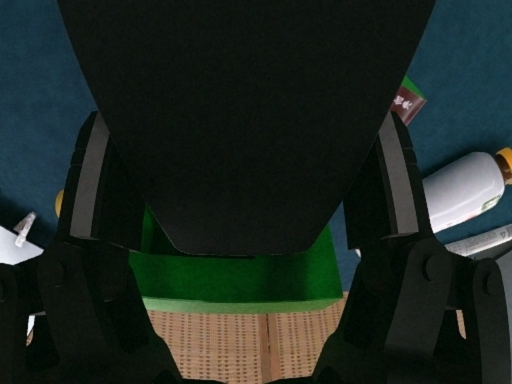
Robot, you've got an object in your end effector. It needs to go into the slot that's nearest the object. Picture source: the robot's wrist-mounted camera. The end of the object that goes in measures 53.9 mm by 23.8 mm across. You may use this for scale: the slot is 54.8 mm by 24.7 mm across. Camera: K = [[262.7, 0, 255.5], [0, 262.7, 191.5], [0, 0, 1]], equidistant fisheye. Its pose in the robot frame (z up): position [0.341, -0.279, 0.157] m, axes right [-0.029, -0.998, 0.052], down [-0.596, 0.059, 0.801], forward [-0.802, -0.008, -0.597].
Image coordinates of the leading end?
(243, 229)

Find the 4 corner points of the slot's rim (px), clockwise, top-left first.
(146, 204), (260, 211), (264, 259), (137, 252)

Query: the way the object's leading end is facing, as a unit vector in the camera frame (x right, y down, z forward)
[-0.04, 0.55, 0.84]

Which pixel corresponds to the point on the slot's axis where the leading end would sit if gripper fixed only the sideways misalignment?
(201, 222)

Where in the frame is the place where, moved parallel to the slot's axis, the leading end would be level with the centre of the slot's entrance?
(240, 238)

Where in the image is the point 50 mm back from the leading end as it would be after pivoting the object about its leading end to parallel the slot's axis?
(269, 139)

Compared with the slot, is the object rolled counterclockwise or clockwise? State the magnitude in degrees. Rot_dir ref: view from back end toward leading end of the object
clockwise, 1°

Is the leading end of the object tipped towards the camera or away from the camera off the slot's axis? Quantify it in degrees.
away, 5°

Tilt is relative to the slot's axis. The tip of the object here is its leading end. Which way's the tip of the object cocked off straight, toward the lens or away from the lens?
Away

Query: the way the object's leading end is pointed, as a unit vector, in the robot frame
[-1.00, 0.06, -0.06]

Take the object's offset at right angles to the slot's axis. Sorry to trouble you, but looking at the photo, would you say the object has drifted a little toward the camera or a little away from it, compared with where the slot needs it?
toward

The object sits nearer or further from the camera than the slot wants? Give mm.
Nearer, 0.8 mm.

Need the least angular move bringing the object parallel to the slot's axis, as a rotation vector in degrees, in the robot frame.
[1, 4, -8]

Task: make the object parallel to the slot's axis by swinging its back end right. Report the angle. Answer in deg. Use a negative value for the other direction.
8

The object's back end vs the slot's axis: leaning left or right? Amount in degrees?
left, 8°

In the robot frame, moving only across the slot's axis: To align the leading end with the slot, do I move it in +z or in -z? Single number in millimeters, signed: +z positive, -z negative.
-2.7
